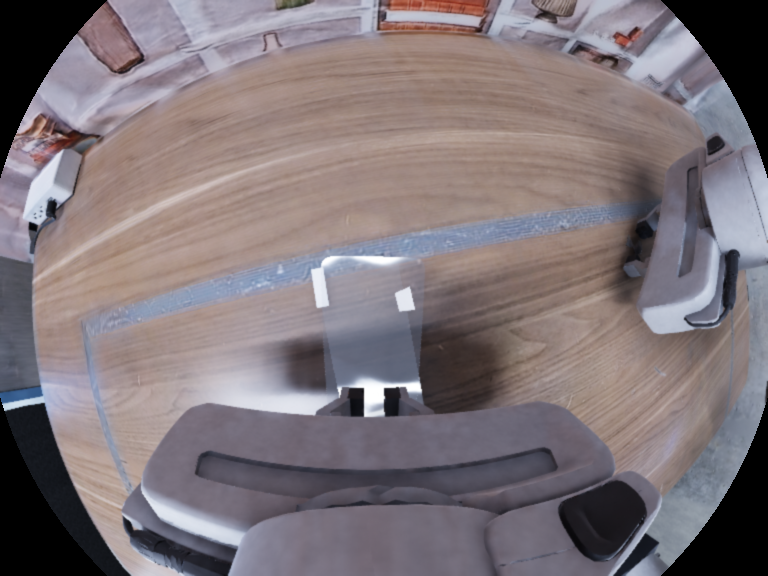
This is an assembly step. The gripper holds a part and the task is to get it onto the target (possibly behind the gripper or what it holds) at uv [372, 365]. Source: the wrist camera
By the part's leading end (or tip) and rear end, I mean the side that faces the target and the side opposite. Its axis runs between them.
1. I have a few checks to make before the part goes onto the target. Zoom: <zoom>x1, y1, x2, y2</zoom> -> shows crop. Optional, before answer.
<zoom>230, 180, 570, 520</zoom>
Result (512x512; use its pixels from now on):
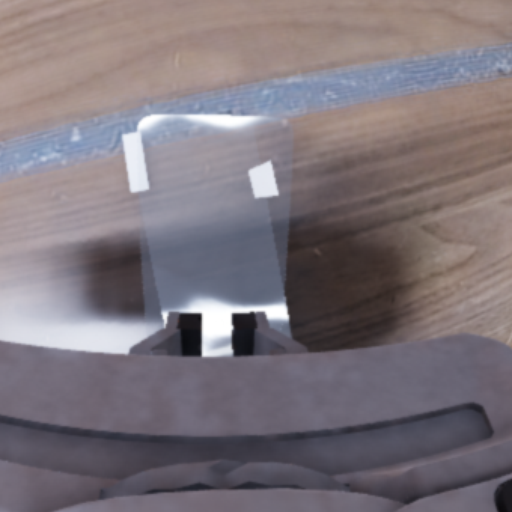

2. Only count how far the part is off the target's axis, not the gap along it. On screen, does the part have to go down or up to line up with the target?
Up

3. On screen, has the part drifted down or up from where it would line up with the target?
Down

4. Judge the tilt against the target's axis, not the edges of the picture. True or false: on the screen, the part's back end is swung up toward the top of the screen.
False

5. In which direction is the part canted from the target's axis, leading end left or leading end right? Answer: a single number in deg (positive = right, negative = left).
0

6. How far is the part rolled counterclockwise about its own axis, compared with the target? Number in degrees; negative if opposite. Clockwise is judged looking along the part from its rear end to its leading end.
-11

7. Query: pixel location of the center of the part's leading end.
(213,296)

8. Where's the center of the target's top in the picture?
(214,278)

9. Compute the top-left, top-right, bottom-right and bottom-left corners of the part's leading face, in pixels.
(137,114), (293,117), (272,418), (155,418)

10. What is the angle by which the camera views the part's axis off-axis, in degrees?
29°

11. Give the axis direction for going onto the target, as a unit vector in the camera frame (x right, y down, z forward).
[-0.04, 0.10, 0.99]

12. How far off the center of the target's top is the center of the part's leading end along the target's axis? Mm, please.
Hard to tell from nearly end-on: about 9 to 30 mm. A look from the side would help.

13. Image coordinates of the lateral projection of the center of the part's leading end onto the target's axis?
(214,288)

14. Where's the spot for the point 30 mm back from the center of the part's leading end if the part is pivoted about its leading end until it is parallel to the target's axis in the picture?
(213,315)

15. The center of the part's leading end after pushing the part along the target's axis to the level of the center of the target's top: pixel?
(213,286)
